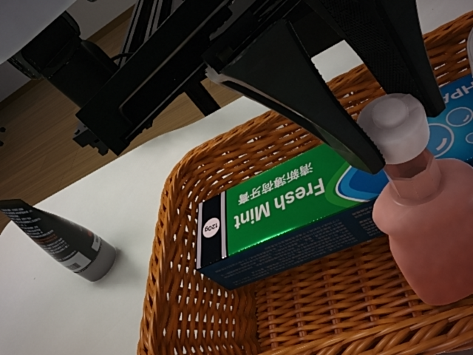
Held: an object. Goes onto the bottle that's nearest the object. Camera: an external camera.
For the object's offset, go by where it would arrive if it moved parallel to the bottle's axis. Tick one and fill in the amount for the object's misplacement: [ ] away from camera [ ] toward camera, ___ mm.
Away from camera, 4.9 mm
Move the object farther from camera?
No
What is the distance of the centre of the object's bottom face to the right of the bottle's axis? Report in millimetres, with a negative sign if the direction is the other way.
-0.3
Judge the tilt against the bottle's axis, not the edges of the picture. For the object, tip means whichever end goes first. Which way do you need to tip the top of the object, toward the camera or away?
away
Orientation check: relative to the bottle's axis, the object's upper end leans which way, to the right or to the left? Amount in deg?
right, 3°
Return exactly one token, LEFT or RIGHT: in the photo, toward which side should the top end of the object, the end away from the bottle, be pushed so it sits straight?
LEFT
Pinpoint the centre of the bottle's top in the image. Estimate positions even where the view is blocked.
(407, 162)
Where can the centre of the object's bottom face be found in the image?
(396, 139)
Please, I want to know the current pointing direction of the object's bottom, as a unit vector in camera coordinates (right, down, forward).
[0.48, 0.51, 0.71]
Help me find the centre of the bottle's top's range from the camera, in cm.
18.4 cm
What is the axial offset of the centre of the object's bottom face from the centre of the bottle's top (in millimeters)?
10.1 mm
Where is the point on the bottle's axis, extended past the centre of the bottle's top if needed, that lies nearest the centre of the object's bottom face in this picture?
(400, 146)
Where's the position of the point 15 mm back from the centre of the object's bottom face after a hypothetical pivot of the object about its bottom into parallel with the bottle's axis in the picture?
(384, 114)
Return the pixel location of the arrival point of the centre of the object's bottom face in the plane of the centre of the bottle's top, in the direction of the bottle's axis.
(403, 154)
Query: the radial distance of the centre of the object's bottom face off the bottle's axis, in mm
4.9 mm
